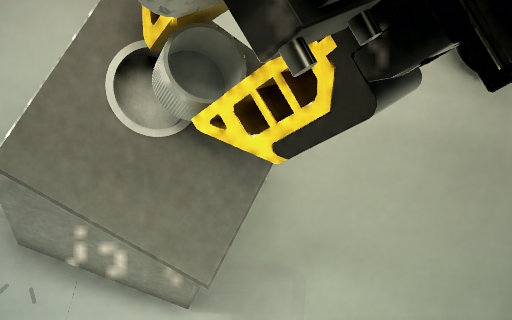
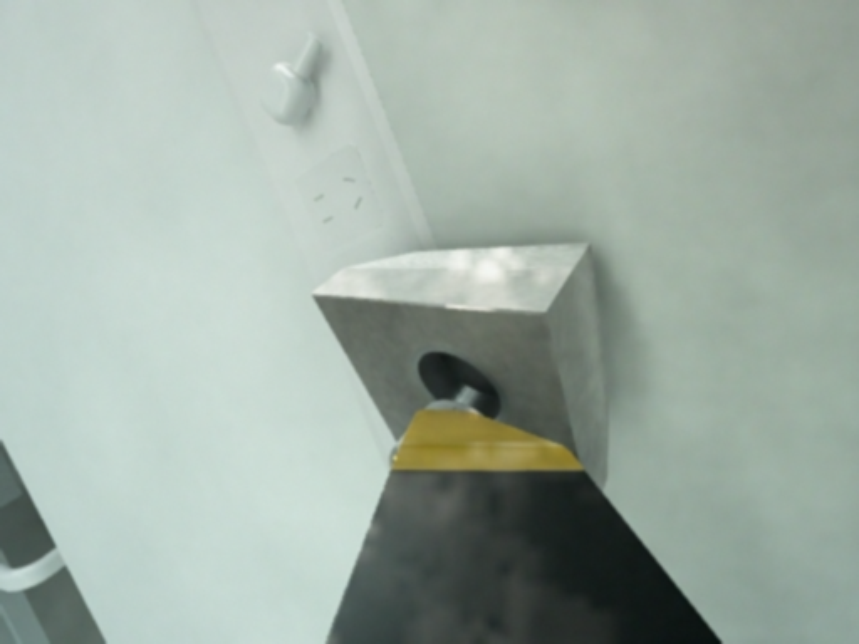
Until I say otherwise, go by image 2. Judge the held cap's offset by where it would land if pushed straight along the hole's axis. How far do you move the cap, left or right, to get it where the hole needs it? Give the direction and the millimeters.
9.0 mm left

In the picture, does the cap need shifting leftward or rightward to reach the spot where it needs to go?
It needs shifting leftward.

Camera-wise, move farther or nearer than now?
Nearer

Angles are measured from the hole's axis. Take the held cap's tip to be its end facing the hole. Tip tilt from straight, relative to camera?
8° away from the camera.

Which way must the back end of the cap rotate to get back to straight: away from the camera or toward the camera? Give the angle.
Away from the camera, 8°
